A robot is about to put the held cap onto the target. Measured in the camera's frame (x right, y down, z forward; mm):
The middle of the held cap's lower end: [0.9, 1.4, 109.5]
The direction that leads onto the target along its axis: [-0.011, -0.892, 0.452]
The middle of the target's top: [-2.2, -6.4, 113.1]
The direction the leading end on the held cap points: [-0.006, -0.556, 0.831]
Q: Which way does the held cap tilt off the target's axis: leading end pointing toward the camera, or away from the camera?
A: Away
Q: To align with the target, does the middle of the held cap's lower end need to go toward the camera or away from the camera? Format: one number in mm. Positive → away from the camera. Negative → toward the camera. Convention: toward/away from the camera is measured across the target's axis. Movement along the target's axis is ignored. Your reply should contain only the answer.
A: -0.4
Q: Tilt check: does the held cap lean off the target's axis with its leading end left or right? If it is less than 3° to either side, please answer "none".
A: none
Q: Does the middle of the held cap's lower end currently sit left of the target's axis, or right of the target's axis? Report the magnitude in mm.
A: 3.0 mm right
